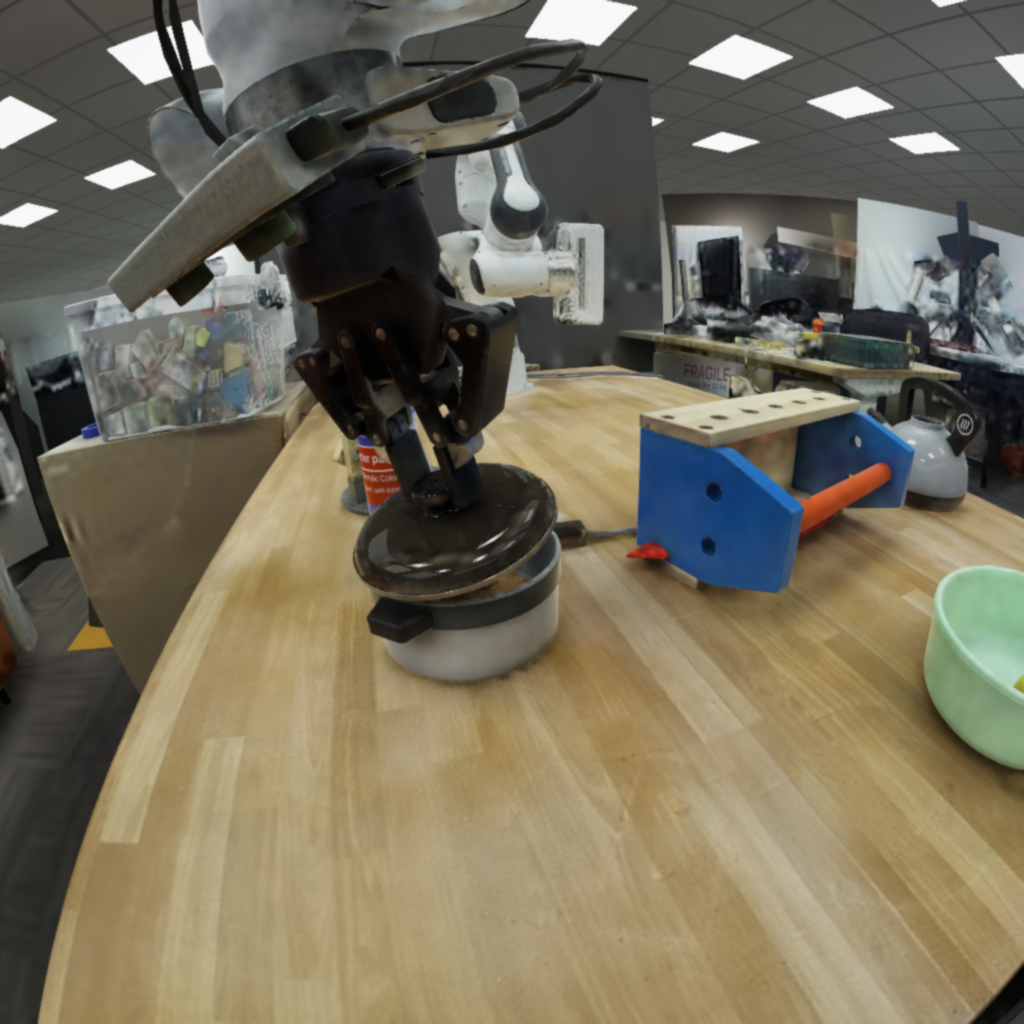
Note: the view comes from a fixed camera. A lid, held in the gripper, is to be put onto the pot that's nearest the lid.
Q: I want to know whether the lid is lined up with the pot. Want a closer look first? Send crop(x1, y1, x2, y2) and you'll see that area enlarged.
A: crop(260, 370, 610, 720)
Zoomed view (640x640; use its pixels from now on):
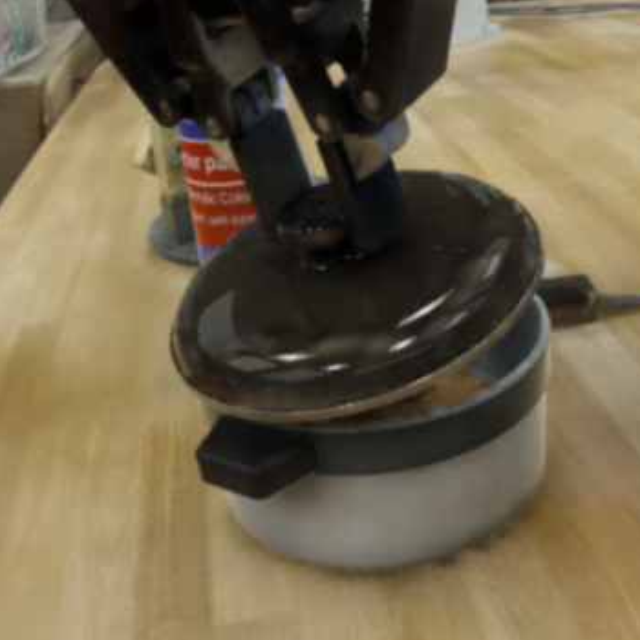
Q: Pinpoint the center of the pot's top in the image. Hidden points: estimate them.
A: [367, 325]
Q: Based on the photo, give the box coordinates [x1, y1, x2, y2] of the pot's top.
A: [190, 254, 550, 427]
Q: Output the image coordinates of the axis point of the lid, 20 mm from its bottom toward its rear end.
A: [334, 237]
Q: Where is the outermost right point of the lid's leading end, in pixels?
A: [541, 233]
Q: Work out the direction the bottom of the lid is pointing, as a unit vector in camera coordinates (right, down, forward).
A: [0.24, 0.82, 0.52]
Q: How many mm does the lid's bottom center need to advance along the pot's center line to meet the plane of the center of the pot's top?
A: 20.5 mm
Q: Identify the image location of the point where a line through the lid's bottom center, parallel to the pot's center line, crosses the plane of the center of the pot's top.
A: [360, 345]
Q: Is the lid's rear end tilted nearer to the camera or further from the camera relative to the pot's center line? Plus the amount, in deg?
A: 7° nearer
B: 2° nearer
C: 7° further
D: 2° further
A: A
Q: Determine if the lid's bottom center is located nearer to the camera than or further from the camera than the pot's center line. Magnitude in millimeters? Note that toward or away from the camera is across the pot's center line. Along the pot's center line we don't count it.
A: 13.7 mm nearer
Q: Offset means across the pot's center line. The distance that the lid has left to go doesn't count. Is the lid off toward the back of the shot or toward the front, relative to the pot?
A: Toward the front
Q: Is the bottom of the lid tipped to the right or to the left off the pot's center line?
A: right
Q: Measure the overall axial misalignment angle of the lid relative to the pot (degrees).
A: 13
